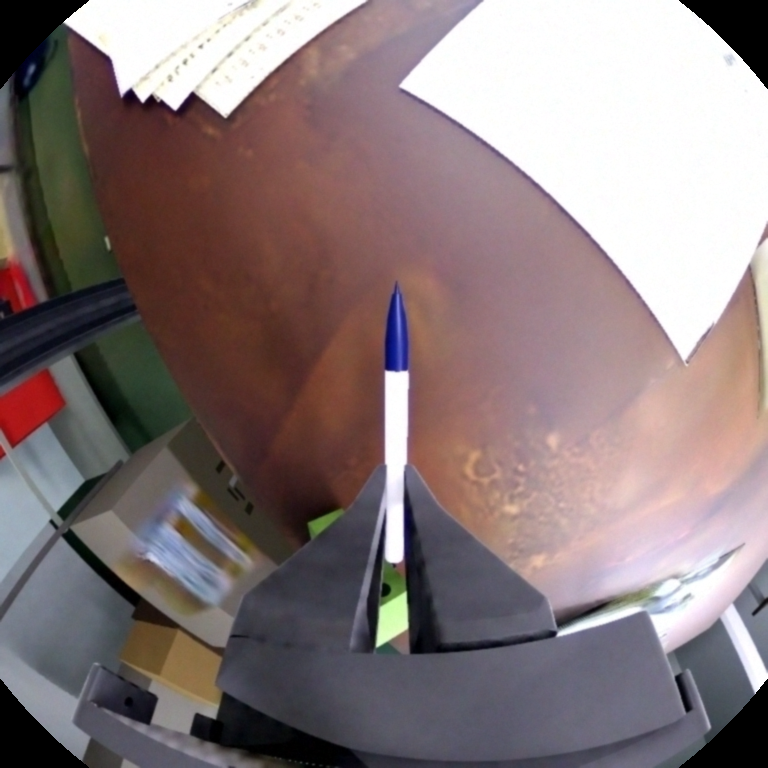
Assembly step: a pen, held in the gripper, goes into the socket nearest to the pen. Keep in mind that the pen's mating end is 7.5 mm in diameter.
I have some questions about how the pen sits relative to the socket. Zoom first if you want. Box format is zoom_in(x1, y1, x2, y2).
zoom_in(320, 480, 440, 600)
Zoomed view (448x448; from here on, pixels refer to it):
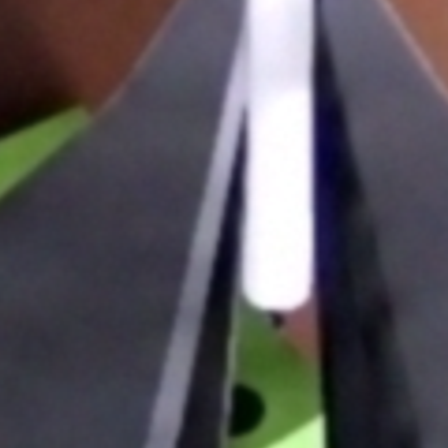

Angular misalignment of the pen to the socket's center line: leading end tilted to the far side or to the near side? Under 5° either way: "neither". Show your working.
If it were straight, the pen would be seen about 35° from end-on
It's seen about 46° from end-on
Its tail end leans 46 - 35 = 11° to the far side, so its leading end points to the near side
Answer: near side

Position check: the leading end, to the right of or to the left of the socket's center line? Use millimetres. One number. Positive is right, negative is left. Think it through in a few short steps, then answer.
Leading end at [276, 287], socket at [232, 409]
Gap along the axis ≈ 29.2 mm
Pushed straight in, it lands at [273, 411]
Its miss has a component of 41.1 px right
Scale that way ≈ 7.8 px/mm
Offset = 41.1 / 7.8 = 5.3 mm
Answer: 5.3

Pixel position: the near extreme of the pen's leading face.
[277, 310]

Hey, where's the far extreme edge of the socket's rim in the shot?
[232, 383]

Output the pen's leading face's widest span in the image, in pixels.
68 px

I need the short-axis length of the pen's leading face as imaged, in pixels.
45 px

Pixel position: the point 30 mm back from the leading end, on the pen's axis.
[280, 74]

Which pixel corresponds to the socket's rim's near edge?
[232, 436]

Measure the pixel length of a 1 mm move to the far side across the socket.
6.3

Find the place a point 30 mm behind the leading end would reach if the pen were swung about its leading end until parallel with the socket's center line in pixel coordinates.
[280, 110]
